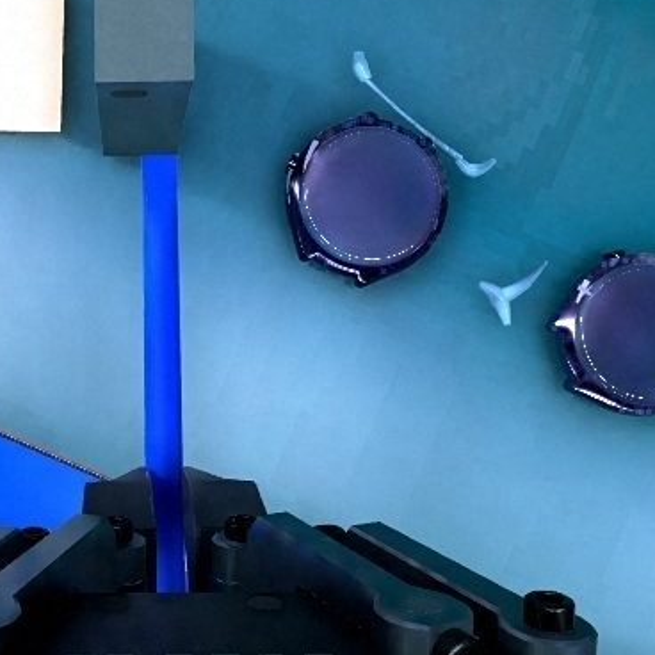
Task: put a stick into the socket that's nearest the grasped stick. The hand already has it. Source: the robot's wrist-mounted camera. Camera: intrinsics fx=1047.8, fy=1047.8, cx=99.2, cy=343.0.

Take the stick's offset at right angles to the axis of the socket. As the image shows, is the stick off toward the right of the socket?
Yes
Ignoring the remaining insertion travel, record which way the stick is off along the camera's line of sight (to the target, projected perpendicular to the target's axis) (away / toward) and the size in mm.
Toward, 3 mm
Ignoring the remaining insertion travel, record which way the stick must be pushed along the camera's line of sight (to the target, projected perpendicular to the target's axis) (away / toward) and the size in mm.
Away, 3 mm
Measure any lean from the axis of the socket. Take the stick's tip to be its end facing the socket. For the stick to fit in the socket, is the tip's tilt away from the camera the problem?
Yes
